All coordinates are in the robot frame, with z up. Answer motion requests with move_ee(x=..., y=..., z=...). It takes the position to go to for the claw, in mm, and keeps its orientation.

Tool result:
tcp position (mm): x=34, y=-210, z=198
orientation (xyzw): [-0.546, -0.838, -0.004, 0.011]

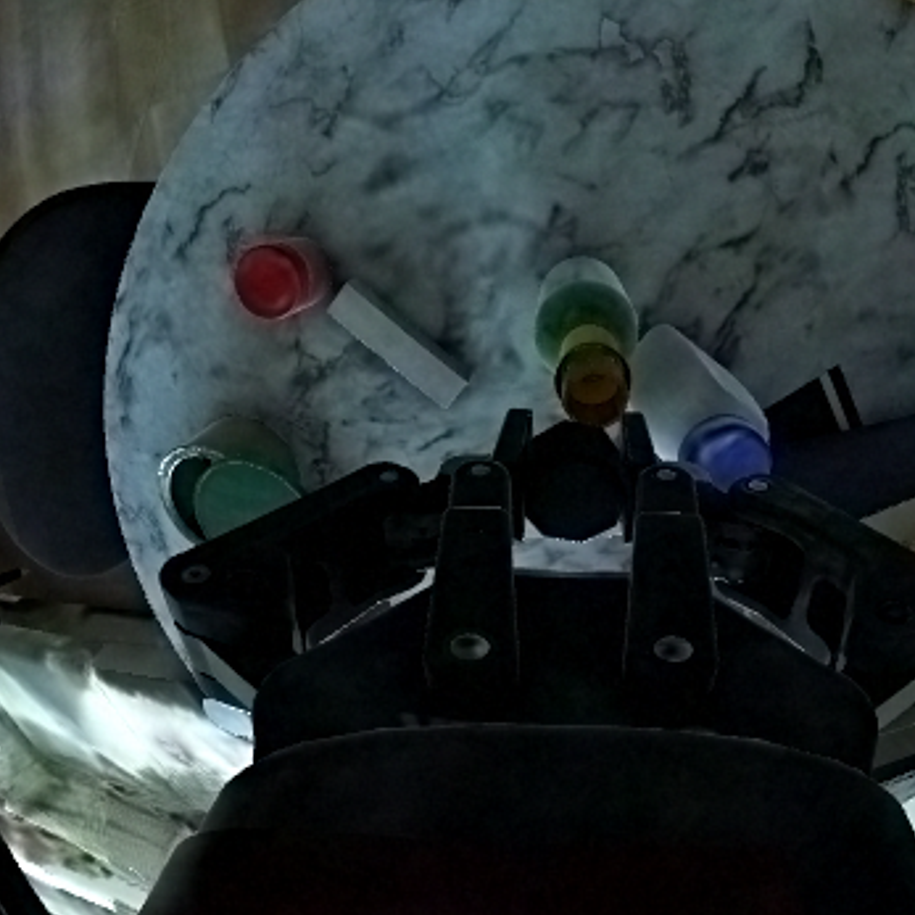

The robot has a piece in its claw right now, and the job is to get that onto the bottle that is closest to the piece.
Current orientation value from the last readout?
[-0.546, -0.838, -0.004, 0.011]
